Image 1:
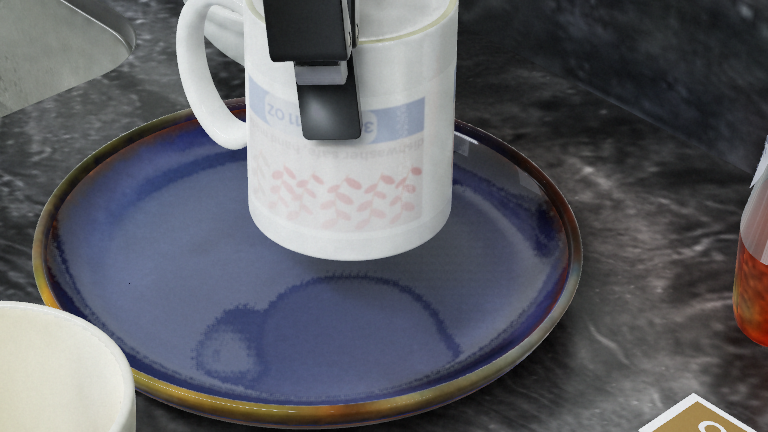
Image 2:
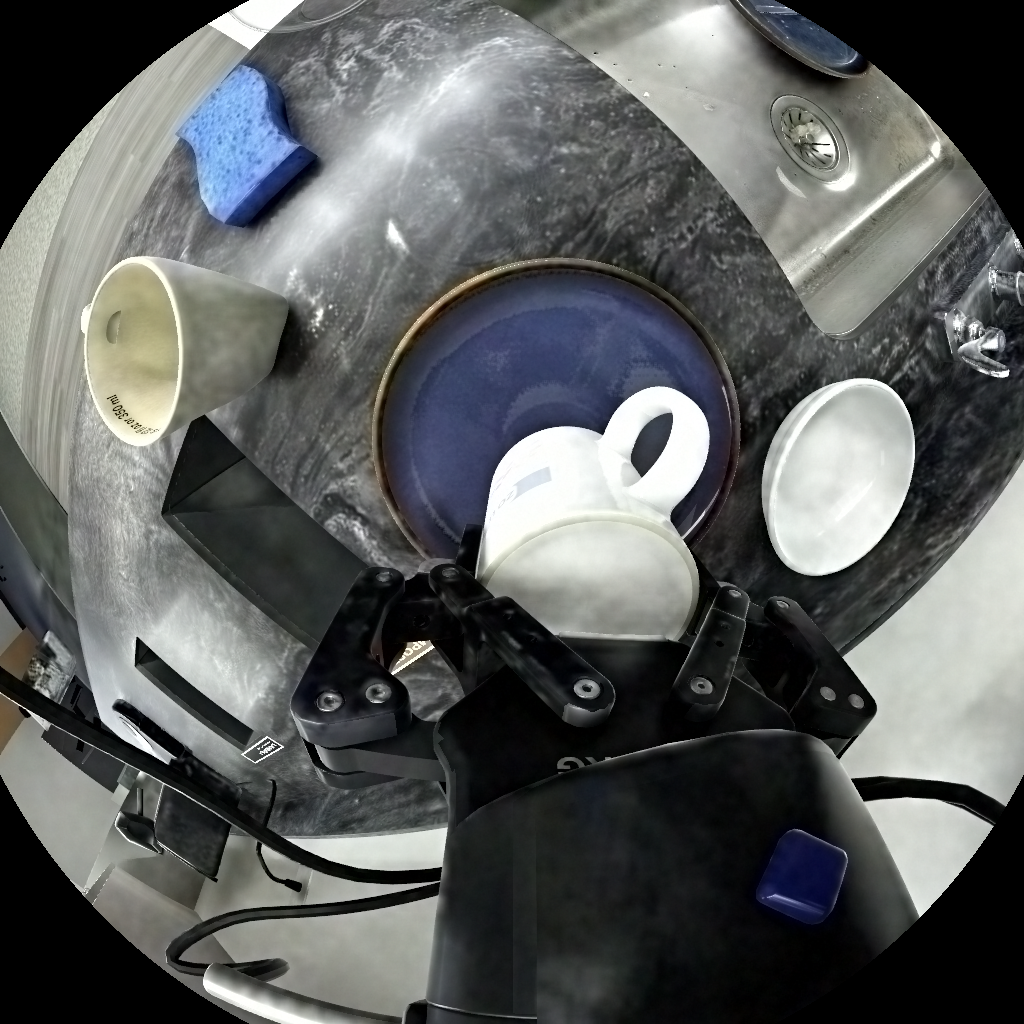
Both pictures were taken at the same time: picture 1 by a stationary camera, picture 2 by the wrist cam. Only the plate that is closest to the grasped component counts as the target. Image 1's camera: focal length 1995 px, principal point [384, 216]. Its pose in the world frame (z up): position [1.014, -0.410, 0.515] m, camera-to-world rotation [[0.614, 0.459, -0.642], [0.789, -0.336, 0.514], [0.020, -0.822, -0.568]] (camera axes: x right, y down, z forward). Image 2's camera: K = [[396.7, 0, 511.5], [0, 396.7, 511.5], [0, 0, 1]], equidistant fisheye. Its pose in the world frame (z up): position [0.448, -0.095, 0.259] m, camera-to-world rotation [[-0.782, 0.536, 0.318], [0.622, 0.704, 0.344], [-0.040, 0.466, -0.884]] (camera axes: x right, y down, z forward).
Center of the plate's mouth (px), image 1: [309, 234]
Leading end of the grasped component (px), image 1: [350, 204]
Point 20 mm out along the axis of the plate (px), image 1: [309, 193]
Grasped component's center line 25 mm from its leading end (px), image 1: [350, 151]
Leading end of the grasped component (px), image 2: [564, 497]
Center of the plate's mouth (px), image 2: [561, 460]
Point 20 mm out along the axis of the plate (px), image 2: [564, 474]
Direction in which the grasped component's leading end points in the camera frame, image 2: [0.02, -0.46, 0.89]
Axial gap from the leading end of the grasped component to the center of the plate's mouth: 14.0 mm
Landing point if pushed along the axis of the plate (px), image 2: [562, 487]
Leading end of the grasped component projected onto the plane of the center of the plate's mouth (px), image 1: [349, 233]
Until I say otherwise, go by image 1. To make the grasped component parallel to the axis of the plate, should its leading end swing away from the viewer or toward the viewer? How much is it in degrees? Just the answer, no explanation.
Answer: Away, 1.1 degrees
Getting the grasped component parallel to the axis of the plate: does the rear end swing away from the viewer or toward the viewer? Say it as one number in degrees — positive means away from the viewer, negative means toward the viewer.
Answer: -1.1
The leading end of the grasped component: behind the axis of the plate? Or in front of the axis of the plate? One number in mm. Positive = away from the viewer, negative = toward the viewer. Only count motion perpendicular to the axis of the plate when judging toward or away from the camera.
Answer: 0.8
